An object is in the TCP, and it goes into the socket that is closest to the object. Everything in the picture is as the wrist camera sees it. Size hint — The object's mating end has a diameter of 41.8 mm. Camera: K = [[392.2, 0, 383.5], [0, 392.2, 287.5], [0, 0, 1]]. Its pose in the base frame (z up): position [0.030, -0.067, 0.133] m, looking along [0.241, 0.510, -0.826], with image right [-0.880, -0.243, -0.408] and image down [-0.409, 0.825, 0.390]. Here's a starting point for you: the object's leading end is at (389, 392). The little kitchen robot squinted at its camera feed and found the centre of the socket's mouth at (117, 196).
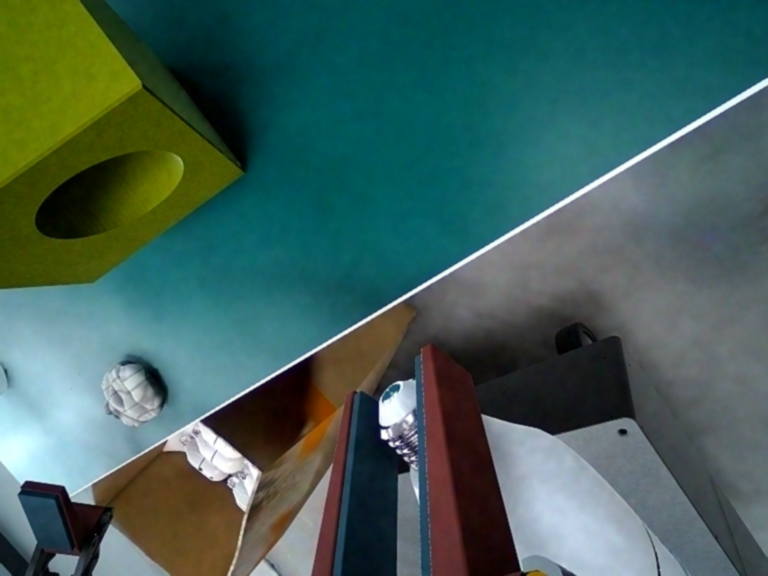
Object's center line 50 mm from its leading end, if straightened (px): (478, 509)
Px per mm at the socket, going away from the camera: 1.7
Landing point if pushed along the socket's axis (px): (197, 137)
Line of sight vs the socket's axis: 66°
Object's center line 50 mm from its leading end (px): (485, 488)

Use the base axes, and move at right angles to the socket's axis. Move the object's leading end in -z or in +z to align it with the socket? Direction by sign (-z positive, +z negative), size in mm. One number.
-16.4

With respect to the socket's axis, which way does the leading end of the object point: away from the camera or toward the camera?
Toward

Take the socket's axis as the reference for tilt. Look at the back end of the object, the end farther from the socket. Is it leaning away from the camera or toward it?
Away

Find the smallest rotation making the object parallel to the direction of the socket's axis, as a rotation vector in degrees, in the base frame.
[5, 7, -2]

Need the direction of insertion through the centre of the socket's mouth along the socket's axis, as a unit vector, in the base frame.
[0.83, -0.56, 0.00]
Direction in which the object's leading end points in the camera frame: [-0.67, -0.72, -0.19]
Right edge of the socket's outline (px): (181, 160)
